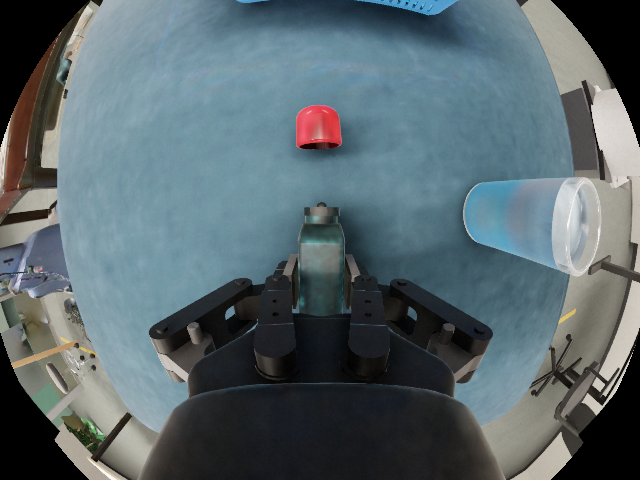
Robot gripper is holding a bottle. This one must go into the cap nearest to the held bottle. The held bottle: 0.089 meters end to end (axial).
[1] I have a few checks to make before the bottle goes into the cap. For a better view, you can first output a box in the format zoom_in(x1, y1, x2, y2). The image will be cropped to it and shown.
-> zoom_in(170, 80, 440, 350)
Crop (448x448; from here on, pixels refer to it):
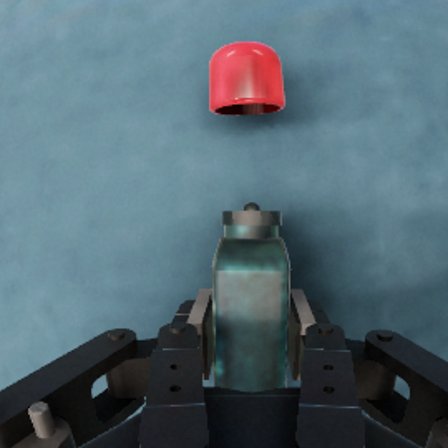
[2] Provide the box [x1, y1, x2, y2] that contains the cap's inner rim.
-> [215, 103, 280, 115]
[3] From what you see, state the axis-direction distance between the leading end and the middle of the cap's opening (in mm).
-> 35.6
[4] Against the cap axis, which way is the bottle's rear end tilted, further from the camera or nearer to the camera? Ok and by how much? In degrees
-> 7 degrees nearer
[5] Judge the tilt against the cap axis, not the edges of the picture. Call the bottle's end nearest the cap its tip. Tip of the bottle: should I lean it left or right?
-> Left.
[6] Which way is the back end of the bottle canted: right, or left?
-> It's canted left.
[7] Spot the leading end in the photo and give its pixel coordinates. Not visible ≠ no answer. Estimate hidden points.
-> (251, 201)
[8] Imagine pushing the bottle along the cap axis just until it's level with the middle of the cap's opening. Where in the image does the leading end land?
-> (247, 111)
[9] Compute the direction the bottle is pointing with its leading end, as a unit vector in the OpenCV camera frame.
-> [0.01, -0.99, -0.11]
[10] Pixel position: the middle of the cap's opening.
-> (247, 109)
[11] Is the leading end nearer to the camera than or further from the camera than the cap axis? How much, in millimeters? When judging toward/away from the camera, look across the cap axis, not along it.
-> Hard to tell from this view: somewhere between 1.0 mm nearer and 14.0 mm further. I'd look again from closer, or from another side.
